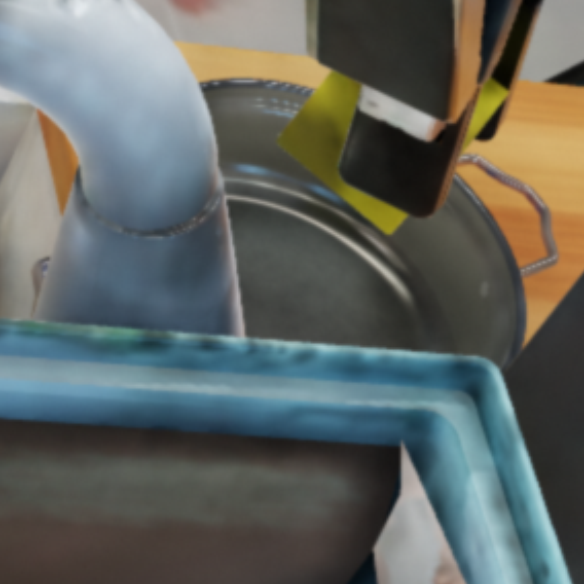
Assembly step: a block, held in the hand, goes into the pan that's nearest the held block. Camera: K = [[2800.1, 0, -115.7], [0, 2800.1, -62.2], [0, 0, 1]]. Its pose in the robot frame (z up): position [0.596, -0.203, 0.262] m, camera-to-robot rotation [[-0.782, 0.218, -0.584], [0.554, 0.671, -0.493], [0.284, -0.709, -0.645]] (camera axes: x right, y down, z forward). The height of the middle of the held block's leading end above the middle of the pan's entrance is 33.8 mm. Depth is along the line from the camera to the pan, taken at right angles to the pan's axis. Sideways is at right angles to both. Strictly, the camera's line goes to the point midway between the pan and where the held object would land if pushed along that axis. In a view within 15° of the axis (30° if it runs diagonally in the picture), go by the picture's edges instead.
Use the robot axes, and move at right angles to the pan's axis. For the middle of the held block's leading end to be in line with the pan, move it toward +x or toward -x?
-x
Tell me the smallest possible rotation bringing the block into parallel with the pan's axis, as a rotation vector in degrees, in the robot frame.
[7, 3, 0]
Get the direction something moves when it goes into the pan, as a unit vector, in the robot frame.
[0.00, 0.00, -1.00]
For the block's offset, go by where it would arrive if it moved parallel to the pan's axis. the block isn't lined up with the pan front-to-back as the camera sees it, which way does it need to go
back, away from the camera
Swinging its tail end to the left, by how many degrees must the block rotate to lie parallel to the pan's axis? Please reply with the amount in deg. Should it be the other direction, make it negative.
7
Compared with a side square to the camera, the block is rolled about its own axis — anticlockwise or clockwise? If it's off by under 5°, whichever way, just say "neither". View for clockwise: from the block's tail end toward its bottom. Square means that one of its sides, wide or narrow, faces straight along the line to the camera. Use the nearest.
neither
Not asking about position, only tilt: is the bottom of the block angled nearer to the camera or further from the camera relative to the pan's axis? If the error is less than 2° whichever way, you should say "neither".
neither
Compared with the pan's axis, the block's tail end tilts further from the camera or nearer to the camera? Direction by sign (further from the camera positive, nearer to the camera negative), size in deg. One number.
0
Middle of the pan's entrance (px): (319, 242)
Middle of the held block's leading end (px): (357, 156)
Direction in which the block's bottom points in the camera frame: [-0.39, 0.64, 0.67]
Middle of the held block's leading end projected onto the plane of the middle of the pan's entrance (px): (297, 257)
